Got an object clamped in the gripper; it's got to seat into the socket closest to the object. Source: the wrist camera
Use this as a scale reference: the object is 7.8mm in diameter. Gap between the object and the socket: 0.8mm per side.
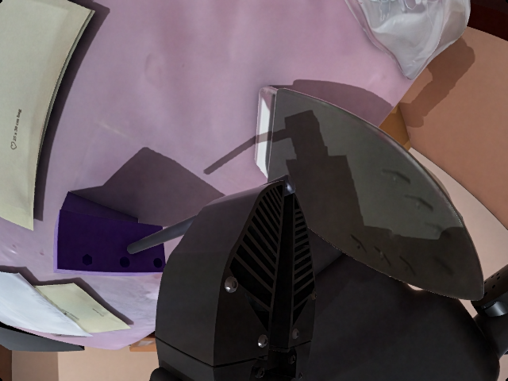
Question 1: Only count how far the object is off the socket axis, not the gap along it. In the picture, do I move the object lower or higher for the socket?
Move it lower in the picture.

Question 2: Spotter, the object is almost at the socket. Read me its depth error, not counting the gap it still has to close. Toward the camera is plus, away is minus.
-6 mm
